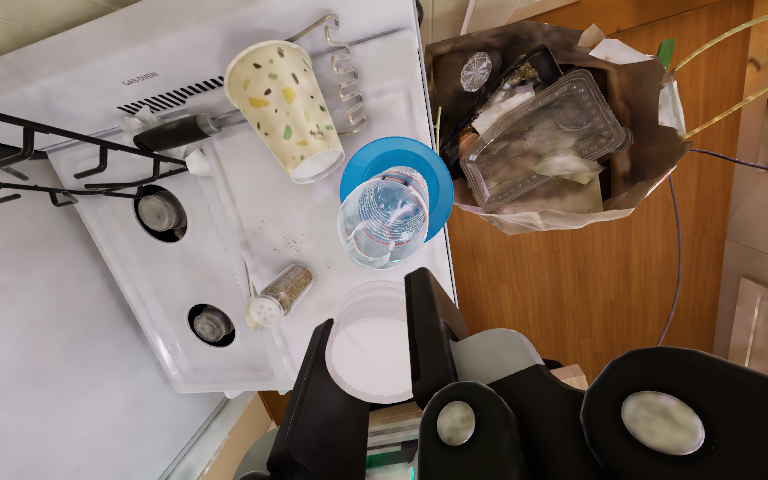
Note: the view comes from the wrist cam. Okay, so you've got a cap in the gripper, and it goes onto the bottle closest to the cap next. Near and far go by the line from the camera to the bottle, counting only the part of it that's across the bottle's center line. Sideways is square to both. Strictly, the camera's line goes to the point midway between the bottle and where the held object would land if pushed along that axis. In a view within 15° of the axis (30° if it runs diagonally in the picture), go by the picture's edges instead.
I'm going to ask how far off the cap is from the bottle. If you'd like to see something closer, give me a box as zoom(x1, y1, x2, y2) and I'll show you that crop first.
zoom(290, 120, 570, 400)
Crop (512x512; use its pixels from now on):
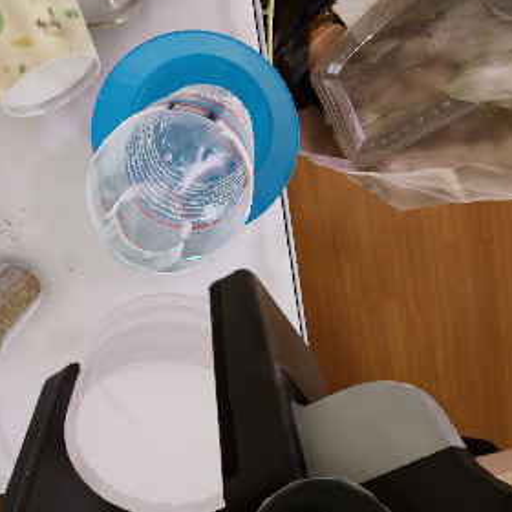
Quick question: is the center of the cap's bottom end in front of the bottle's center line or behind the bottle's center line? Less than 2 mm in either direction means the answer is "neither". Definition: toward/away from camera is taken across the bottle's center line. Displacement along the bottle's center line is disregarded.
In front
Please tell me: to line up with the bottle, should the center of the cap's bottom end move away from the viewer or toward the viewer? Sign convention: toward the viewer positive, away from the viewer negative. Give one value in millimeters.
-12.3
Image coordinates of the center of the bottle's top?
(143, 236)
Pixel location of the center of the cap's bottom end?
(171, 373)
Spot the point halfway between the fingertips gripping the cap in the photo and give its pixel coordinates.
(179, 367)
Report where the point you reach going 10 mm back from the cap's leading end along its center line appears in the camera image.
(167, 419)
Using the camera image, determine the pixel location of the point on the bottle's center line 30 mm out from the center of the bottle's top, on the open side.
(117, 280)
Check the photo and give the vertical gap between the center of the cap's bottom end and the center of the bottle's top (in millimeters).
71.0 mm
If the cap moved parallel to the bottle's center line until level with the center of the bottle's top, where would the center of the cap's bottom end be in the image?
(210, 221)
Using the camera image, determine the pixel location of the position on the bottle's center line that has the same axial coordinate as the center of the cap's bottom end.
(53, 390)
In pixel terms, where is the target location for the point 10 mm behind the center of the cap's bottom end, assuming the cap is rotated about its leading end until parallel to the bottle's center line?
(160, 418)
